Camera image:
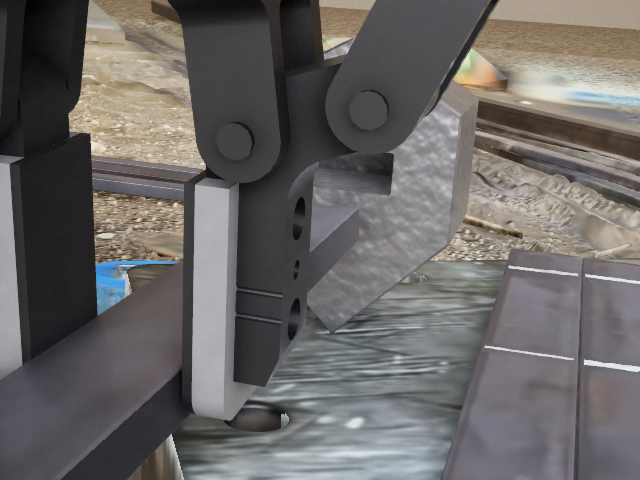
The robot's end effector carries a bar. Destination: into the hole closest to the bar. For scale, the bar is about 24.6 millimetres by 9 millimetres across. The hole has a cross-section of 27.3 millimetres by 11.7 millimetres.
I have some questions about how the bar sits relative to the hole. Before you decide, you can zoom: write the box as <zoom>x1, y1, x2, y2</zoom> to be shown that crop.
<zoom>210, 70, 450, 310</zoom>
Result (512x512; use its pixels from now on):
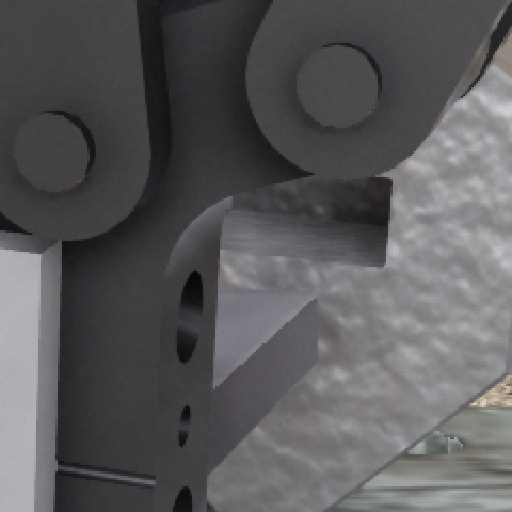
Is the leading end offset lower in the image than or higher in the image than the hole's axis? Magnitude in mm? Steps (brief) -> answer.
Leading end at (218, 324), hole at (284, 211)
Gap along the axis ≈ 22.7 mm
Pushed straight in, it lands at (262, 287)
Its miss has a component of 76.2 px down in the image
Scale that way ≈ 7.66 px/mm
Offset = 76.2 / 7.66 = 9.9 mm
Answer: lower, 9.9 mm
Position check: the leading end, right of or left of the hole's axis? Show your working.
Leading end at (218, 324), hole at (284, 211)
Gap along the axis ≈ 22.7 mm
Pushed straight in, it lands at (262, 287)
Its miss has a component of 21.6 px left
Scale that way ≈ 7.6 px/mm
Offset = 21.6 / 7.6 = 2.8 mm
Answer: left
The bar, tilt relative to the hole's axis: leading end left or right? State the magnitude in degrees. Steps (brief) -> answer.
Leading end at (218, 324)
10 mm back along its center line: (195, 343)
If it were straight, that would be at (197, 342)
The difference has a component of 1.8 px left
At about 8.38 px/mm, that's 1.8 / 8.38 = 0.2 mm
Its tail end leans asin(0.2 / 10) = 1° that way, so its leading end points right
Answer: right, 1 degree
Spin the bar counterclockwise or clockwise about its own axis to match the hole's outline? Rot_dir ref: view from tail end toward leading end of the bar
clockwise
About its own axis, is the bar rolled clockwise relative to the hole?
no
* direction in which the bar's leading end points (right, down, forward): [0.26, -0.23, 0.94]
